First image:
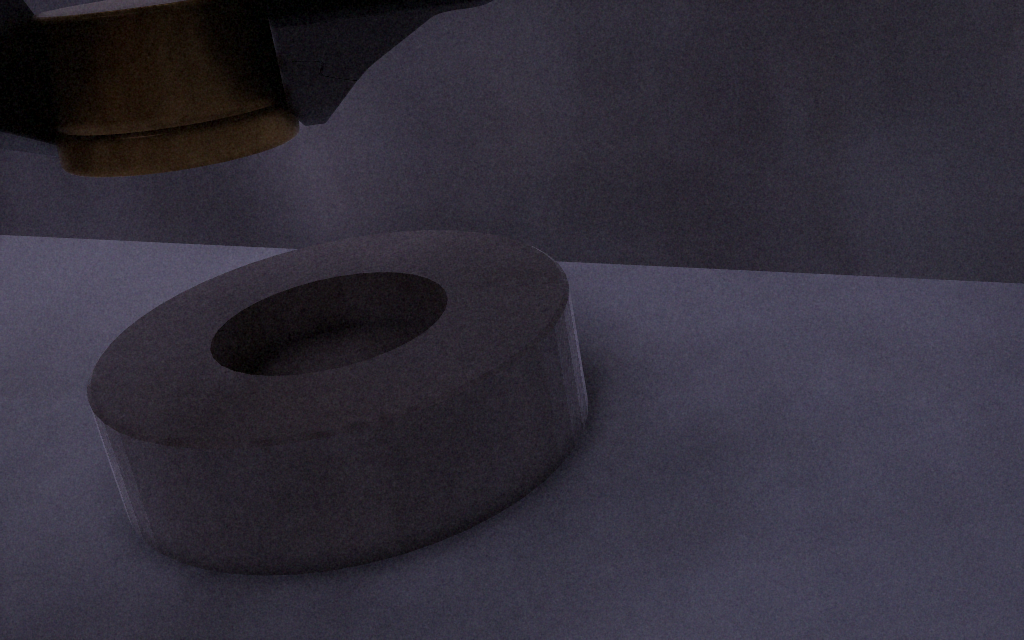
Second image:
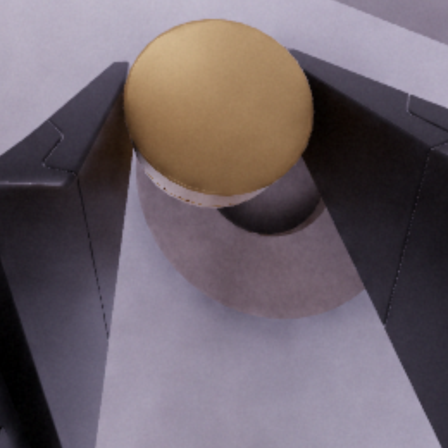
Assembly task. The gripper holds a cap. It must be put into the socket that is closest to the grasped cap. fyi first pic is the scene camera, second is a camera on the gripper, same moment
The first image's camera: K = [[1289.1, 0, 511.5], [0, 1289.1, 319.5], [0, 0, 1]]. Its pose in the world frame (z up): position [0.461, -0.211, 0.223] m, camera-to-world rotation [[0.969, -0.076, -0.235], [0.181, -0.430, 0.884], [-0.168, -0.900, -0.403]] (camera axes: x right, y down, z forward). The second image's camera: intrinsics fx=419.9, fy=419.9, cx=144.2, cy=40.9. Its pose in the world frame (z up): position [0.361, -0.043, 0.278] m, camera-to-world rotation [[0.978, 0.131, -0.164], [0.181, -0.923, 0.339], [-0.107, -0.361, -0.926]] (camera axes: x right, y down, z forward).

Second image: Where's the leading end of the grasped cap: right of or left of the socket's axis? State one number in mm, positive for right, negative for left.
-18
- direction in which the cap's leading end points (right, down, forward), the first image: [0.12, 0.94, 0.32]
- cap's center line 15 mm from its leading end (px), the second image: [212, 109]
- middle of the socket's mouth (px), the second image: [265, 166]
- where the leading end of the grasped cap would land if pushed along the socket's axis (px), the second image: [204, 144]
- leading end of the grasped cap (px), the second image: [207, 127]
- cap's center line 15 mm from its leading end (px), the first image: [164, 56]
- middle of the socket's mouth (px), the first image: [329, 320]
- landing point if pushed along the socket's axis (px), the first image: [231, 319]

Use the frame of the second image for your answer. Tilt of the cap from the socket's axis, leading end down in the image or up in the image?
down

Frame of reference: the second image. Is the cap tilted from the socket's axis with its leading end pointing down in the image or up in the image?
down
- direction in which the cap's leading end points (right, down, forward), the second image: [0.06, 0.45, 0.89]
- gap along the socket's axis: 30 mm
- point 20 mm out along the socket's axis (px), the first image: [301, 206]
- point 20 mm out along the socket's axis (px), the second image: [277, 159]

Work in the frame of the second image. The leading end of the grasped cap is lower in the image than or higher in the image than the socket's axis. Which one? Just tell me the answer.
higher
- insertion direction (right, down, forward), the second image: [0.11, 0.36, 0.93]
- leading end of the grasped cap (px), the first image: [183, 150]

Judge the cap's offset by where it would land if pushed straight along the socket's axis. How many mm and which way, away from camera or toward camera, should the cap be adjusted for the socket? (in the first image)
11 mm toward the camera.
